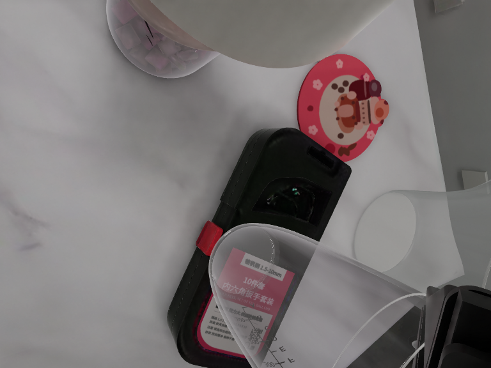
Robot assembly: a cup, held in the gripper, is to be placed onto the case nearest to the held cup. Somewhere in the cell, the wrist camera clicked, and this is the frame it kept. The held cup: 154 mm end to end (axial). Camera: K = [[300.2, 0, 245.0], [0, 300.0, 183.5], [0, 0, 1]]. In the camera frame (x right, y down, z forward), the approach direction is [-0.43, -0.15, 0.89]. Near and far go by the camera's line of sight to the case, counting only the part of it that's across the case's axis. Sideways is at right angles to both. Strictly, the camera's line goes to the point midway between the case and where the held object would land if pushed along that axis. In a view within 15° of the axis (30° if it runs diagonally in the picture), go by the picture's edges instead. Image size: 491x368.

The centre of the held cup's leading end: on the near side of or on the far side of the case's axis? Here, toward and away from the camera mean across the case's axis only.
near side
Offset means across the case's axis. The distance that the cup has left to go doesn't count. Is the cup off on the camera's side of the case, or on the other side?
the camera's side
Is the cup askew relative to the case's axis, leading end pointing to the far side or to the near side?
near side
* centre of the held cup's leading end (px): (242, 258)
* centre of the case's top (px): (267, 254)
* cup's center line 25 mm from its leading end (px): (258, 272)
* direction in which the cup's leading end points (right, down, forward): [-0.47, -0.20, 0.86]
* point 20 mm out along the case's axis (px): (279, 262)
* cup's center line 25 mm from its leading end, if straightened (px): (256, 270)
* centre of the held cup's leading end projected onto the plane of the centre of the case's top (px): (240, 256)
